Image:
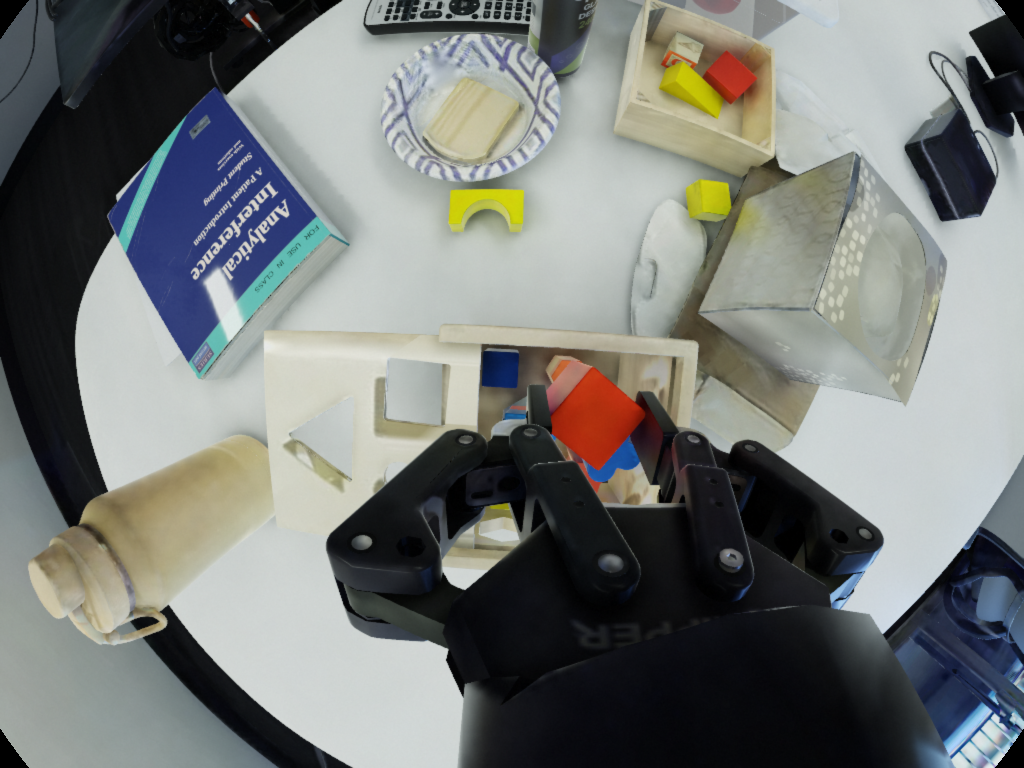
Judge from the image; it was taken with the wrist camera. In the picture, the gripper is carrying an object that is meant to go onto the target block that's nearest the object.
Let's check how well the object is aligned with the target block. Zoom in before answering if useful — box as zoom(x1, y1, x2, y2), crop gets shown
zoom(490, 340, 630, 480)
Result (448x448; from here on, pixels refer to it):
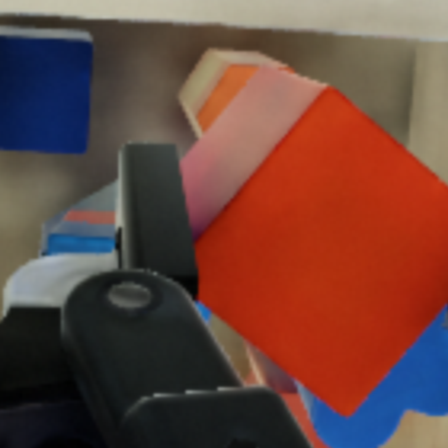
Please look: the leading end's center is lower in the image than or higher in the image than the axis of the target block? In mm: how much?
Lower, 1.0 mm
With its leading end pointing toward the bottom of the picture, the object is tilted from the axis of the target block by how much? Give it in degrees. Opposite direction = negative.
1.6
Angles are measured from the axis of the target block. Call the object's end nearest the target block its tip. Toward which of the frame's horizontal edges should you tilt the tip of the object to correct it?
Toward the top edge
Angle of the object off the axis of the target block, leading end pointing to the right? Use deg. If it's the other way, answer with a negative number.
0.2
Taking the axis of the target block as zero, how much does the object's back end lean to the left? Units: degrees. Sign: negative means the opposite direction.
0.2
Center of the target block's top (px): (258, 121)
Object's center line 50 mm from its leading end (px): (333, 243)
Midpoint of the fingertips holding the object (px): (316, 217)
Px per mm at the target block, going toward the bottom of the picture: 4.5
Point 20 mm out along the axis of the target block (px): (272, 132)
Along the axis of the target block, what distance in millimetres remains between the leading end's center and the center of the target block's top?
Hard to tell from nearly end-on: about 75 to 106 mm. A side view would settle it.
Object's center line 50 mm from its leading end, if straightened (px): (334, 254)
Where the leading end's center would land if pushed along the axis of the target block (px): (218, 125)
